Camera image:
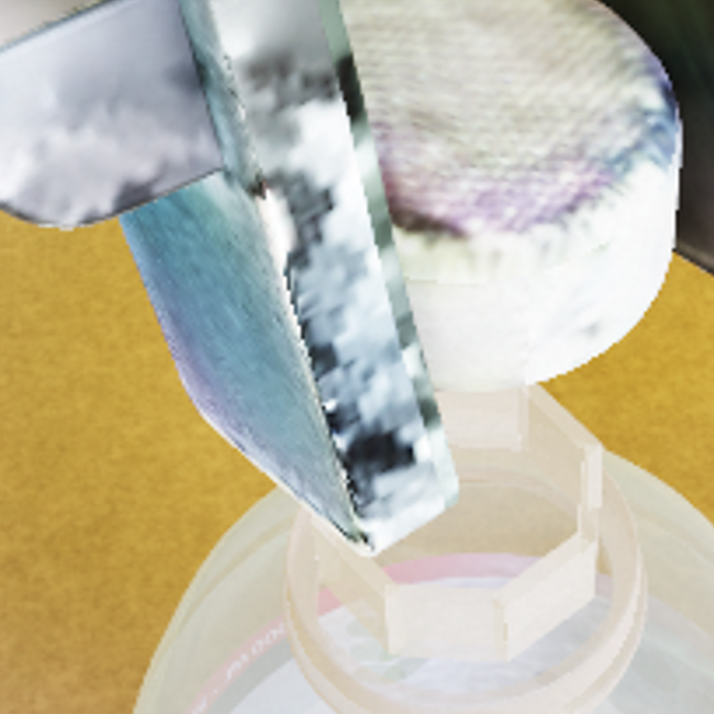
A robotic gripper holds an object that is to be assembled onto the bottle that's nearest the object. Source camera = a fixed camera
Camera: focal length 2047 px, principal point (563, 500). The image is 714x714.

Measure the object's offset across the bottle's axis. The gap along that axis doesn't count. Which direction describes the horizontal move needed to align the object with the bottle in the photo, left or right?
Left

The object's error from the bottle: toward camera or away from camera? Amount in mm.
Away from camera, 4.2 mm.
